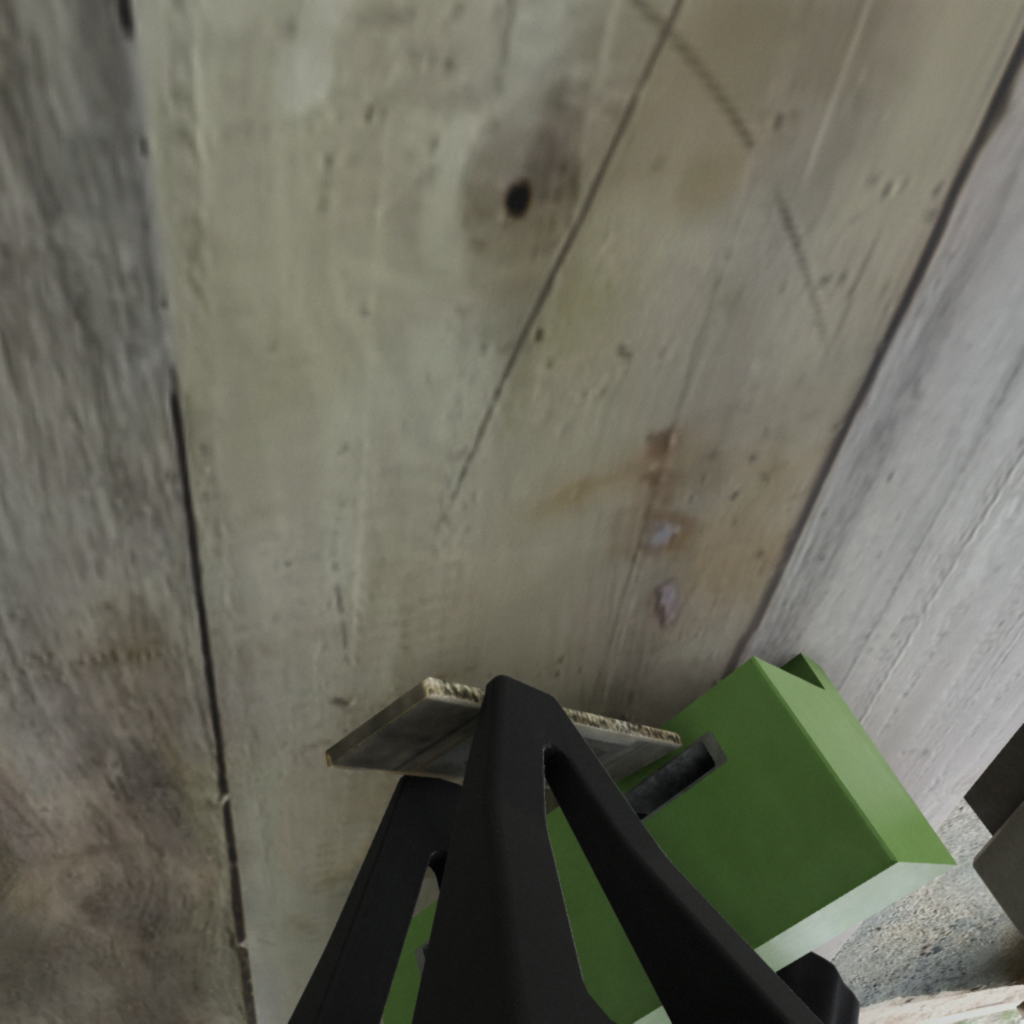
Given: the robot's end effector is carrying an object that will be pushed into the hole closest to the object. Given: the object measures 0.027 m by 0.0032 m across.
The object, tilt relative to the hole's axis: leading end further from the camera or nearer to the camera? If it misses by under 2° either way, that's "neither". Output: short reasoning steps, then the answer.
Leading end at [636, 763]
50 mm back along its center line: [501, 743]
If it were straight, that would be at [499, 737]
The difference has a component of 3.1 px nearer to the camera
At about 3.78 px/mm, that's 3.1 / 3.78 = 0.8 mm
Its tail end leans asin(0.8 / 50) = 1° that way, so its leading end points further from the camera
Answer: neither
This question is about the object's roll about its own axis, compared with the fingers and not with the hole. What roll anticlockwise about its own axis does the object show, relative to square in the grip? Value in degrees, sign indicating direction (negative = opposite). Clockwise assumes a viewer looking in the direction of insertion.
-4
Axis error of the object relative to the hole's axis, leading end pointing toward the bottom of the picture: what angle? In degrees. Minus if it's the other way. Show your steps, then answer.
Leading end at [636, 763]
50 mm back along its center line: [501, 743]
If it were straight, that would be at [499, 737]
The difference has a component of 5.7 px toward the bottom of the picture
At about 5.34 px/mm, that's 5.7 / 5.34 = 1.1 mm
Its tail end leans asin(1.1 / 50) = 1° that way, so its leading end points toward the top of the picture
Answer: -1
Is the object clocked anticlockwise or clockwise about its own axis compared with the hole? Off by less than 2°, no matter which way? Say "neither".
clockwise
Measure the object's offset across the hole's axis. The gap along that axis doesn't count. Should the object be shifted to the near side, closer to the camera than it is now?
Yes
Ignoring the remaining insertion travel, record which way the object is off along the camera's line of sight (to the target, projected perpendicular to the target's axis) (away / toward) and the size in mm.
Away, 4.7 mm
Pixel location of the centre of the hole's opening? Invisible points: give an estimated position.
[660, 788]
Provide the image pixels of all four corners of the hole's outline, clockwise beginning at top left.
[608, 808], [701, 739], [716, 765], [620, 834]
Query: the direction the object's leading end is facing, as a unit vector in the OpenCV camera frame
[0.64, 0.32, 0.70]
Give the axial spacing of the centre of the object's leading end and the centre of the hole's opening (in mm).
4.3 mm
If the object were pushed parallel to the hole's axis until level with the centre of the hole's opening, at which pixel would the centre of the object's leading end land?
[645, 765]
